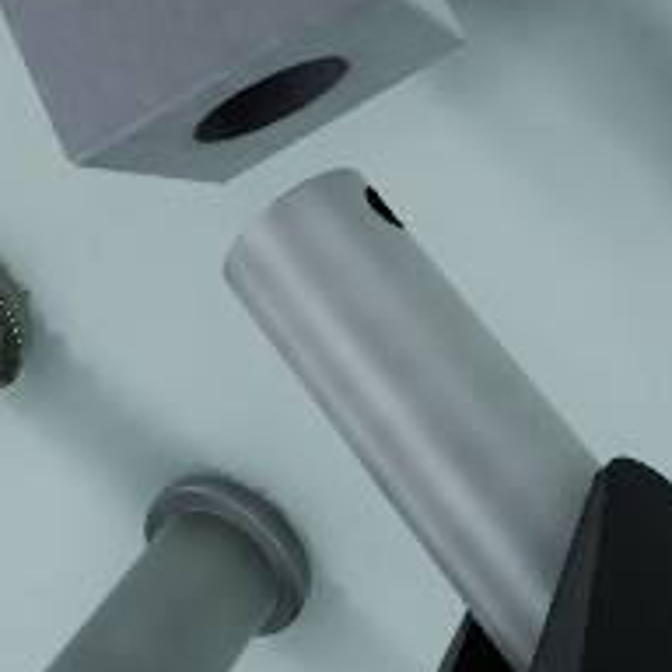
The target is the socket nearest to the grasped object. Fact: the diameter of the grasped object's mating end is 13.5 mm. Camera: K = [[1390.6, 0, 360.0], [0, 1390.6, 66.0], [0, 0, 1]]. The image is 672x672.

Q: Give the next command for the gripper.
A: Swing the grasped object's back end 12° left and 10° away from the camera, pivoting on its leading end. Shift the grasped object 3.0 mm right and 2.2 mm away from the camera. Then push it straight in.
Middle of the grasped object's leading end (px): [291, 224]
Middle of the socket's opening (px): [272, 100]
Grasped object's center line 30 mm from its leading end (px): [540, 541]
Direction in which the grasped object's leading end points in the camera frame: [-0.60, -0.70, 0.39]
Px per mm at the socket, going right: 12.2
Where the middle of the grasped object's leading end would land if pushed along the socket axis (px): [236, 110]
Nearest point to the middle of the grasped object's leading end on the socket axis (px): [327, 211]
